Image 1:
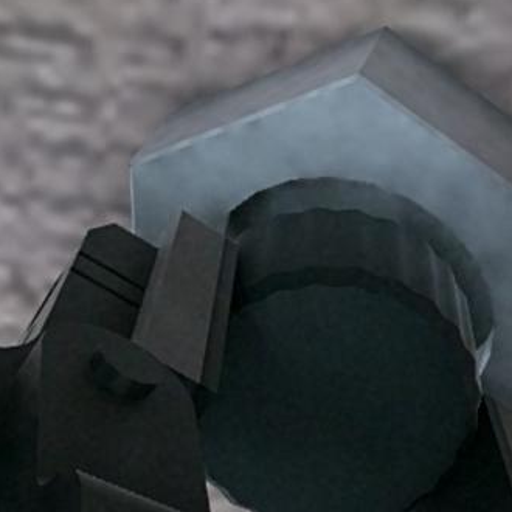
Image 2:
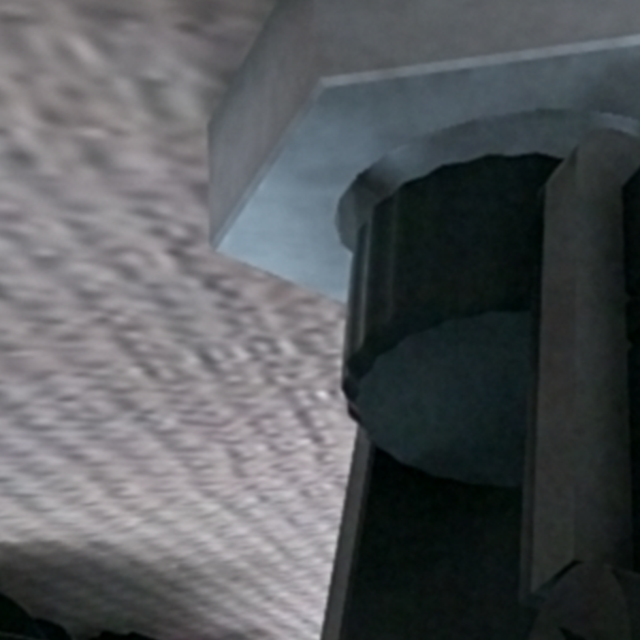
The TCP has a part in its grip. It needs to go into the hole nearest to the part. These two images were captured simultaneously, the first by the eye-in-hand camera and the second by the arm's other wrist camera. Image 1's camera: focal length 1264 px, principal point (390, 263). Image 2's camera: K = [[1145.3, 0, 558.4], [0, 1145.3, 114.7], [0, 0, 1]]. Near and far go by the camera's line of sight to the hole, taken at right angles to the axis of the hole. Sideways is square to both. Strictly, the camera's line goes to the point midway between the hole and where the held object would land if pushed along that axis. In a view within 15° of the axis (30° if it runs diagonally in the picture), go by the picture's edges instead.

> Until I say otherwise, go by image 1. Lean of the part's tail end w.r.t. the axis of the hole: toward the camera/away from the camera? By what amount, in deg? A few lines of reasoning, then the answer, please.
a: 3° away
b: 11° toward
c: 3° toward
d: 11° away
Leading end at (328, 339)
10 mm back along its center line: (327, 385)
If it were straight, that would be at (304, 393)
The difference has a component of 14.3 px toward the camera
At about 7.47 px/mm, that's 14.3 / 7.47 = 1.9 mm
Its tail end leans asin(1.9 / 10) = 11° that way, so its leading end points away from the camera
Answer: b

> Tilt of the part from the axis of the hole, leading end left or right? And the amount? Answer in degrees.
left, 11°
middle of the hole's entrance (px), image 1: (343, 312)
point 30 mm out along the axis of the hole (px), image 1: (267, 484)
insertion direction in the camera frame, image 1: [0.21, -0.51, 0.83]
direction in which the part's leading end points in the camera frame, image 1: [-0.04, -0.42, 0.91]
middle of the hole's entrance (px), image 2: (514, 206)
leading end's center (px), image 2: (519, 266)
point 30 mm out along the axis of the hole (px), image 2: (568, 519)
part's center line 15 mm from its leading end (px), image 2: (522, 405)
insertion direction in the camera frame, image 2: [-0.17, -0.84, 0.52]
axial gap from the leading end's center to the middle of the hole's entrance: 6.3 mm
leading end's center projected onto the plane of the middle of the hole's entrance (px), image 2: (509, 207)
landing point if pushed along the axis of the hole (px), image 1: (342, 308)

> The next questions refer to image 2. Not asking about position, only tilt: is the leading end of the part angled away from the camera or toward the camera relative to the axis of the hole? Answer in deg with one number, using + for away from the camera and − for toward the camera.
14

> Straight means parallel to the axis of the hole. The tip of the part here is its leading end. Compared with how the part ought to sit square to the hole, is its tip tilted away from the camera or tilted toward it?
Away from the camera
